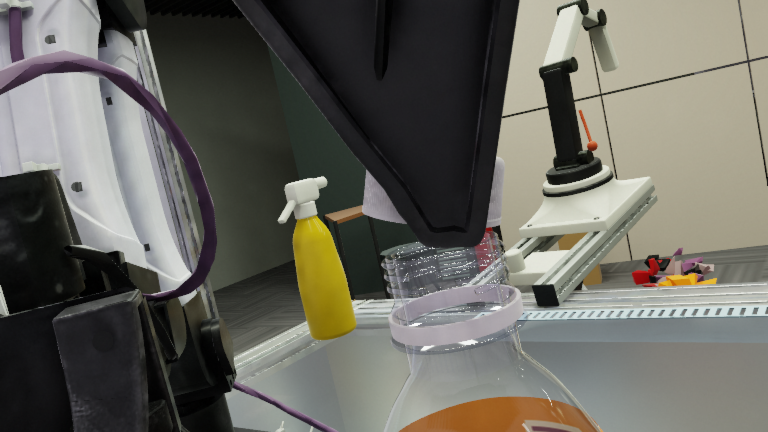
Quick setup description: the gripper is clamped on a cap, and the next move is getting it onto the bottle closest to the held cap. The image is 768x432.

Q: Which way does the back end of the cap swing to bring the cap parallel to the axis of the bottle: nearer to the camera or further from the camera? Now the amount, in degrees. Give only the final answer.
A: Further, 1°

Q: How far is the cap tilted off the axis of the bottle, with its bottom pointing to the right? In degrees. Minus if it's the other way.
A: -17

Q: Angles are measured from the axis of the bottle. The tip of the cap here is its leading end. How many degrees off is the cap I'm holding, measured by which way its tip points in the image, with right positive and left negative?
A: -17°
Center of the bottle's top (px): (438, 245)
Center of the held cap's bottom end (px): (431, 216)
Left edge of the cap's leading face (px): (362, 211)
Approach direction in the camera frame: [0.22, 0.97, 0.10]
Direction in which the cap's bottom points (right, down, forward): [-0.07, 0.99, 0.14]
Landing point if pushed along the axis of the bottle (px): (437, 245)
